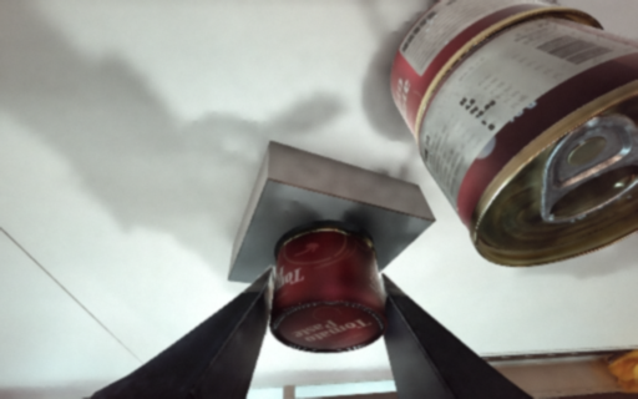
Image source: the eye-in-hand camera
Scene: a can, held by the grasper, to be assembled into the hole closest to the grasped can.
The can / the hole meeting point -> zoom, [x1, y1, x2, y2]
[230, 160, 440, 370]
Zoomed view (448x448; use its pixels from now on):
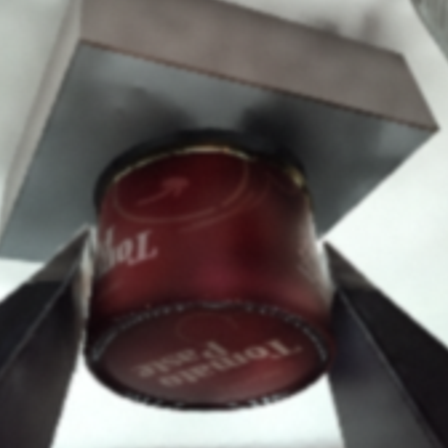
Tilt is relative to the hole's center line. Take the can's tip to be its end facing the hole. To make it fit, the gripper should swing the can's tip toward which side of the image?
Left
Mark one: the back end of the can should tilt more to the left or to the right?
right
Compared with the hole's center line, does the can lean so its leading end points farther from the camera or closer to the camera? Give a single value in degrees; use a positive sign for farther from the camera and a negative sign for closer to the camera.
6
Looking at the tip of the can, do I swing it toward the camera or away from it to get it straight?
Toward
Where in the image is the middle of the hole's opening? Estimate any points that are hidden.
[200, 196]
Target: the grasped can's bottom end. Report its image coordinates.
[204, 211]
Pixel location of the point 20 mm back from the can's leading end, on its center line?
[207, 281]
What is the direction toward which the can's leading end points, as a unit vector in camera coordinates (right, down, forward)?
[-0.01, -0.65, 0.76]
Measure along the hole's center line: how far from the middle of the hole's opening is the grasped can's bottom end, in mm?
4.6 mm
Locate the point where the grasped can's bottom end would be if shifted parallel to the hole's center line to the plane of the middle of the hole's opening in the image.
[202, 195]
